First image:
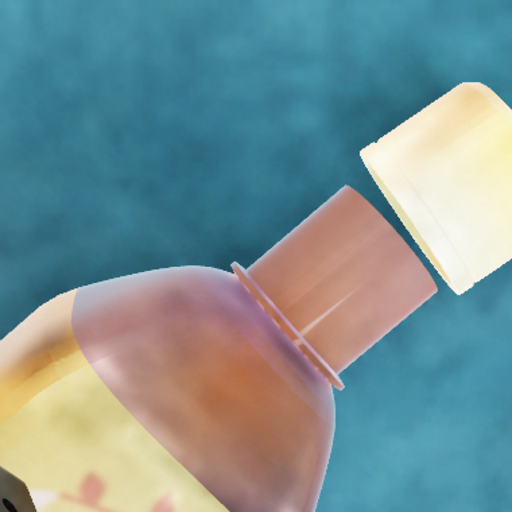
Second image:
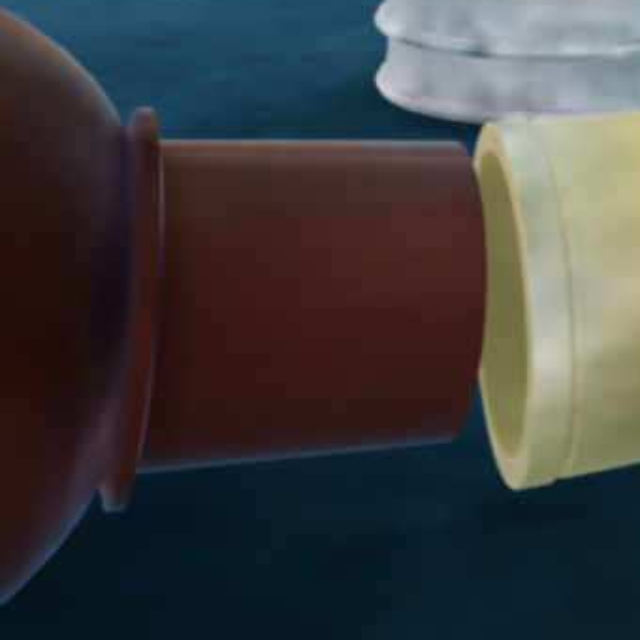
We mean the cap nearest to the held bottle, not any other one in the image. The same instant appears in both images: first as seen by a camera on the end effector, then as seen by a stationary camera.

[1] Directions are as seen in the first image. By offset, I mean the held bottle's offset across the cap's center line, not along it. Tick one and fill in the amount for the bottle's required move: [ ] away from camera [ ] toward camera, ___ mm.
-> Away from camera, 2 mm

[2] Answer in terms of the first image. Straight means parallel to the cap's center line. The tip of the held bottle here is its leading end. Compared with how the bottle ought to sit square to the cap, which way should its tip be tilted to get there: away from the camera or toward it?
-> Toward it

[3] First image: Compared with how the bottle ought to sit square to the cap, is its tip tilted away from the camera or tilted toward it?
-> Away from the camera

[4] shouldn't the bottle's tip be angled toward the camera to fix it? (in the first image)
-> yes

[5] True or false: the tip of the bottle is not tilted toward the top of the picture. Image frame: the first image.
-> False

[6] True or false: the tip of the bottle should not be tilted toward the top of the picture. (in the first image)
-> True
